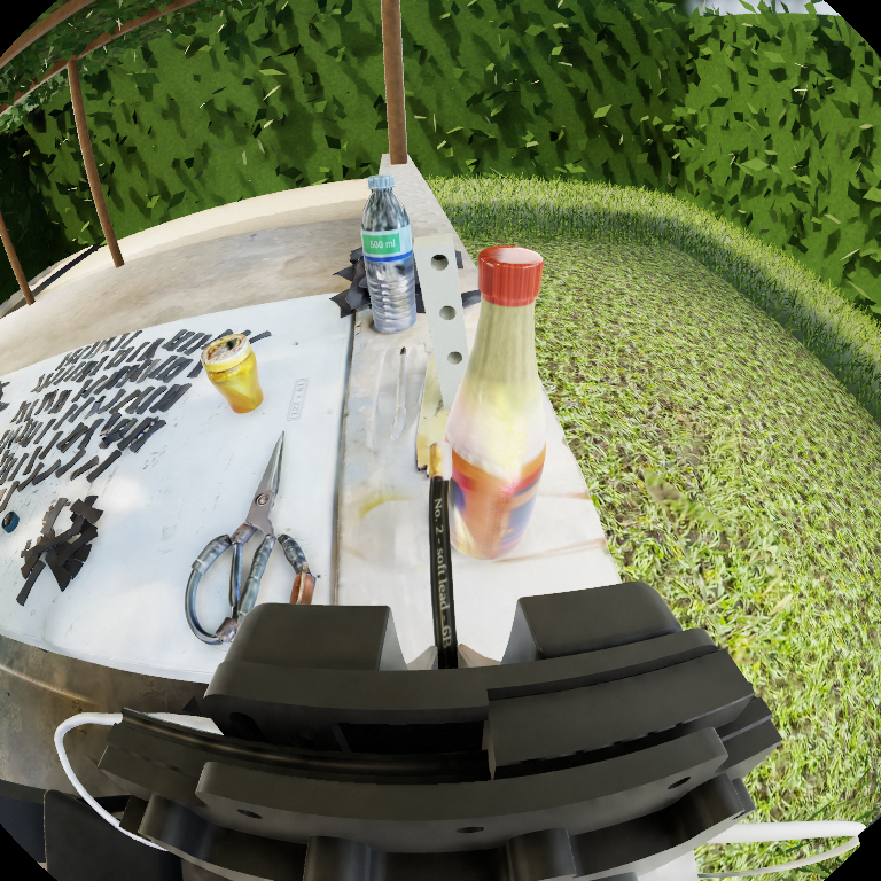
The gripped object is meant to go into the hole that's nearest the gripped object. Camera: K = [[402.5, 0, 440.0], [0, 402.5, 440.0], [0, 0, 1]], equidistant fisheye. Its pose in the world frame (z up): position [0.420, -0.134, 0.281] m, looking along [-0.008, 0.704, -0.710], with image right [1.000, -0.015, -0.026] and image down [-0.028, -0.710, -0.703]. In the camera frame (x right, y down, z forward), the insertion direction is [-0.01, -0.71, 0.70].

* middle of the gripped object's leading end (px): (440, 447)

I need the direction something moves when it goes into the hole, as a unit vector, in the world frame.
[0.00, 1.00, 0.00]
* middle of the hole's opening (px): (447, 313)

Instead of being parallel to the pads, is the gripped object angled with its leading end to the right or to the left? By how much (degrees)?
0.9 degrees right

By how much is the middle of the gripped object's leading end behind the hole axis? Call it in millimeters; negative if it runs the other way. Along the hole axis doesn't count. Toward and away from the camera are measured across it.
-0.4

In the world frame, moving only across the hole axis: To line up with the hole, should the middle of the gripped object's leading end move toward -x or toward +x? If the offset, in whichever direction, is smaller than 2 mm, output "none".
+x
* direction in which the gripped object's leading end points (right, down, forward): [-0.03, -0.75, 0.66]

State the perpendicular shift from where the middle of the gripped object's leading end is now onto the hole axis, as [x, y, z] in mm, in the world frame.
[8.2, 0.0, -0.3]

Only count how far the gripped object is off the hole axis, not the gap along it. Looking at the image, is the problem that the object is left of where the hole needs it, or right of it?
It's left of it.

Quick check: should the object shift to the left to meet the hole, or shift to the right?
It should shift to the right.
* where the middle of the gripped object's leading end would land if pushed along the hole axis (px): (437, 313)
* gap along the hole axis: 153.3 mm

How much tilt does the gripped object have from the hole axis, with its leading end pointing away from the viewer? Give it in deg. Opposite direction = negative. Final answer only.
-3.7

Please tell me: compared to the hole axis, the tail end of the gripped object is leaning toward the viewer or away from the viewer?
away
